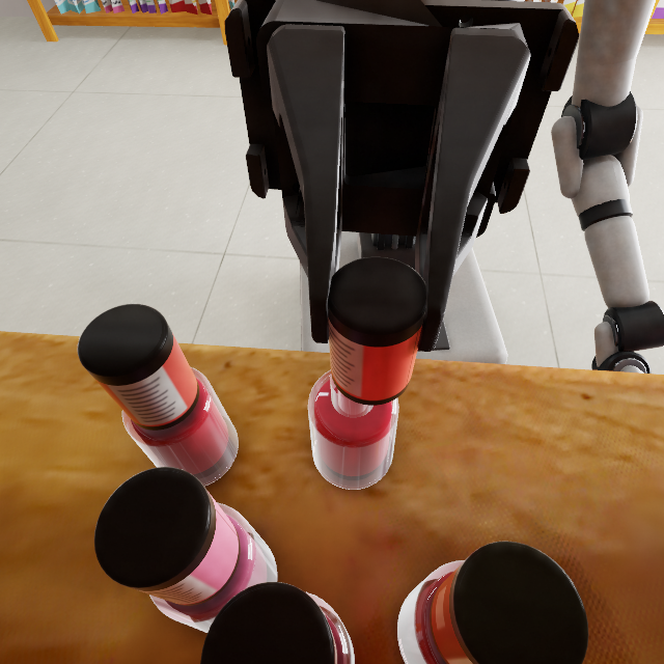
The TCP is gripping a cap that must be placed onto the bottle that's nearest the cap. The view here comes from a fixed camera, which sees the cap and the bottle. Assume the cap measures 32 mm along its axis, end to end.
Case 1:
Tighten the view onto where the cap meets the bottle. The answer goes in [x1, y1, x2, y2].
[290, 270, 450, 430]
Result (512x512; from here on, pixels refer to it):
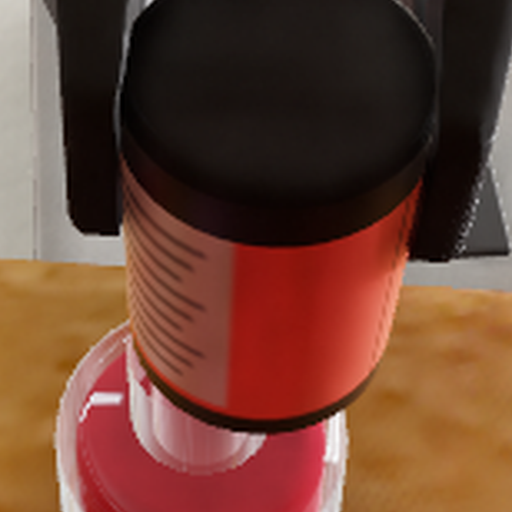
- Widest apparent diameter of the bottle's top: 151 px
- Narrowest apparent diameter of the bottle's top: 129 px
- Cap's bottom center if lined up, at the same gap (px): (202, 317)
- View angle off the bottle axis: 30.4°
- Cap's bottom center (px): (258, 319)
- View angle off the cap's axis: 32.1°
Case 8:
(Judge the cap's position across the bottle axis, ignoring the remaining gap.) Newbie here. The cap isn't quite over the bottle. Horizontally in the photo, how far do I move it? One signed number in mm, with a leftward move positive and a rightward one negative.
+4.7 mm
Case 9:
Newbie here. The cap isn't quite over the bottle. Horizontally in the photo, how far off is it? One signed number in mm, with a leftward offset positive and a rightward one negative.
-4.7 mm
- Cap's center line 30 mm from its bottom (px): (277, 83)
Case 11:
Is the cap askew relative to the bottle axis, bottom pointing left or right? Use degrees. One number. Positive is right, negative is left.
-0.3
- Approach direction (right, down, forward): [0.03, 0.59, 0.81]
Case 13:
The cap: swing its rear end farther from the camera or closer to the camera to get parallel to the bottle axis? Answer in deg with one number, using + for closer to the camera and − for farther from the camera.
0.5
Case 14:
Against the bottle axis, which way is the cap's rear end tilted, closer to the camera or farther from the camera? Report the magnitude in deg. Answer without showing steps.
Farther, 0.5°
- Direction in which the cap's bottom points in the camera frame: [0.02, 0.60, 0.80]
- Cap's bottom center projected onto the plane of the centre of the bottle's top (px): (256, 350)
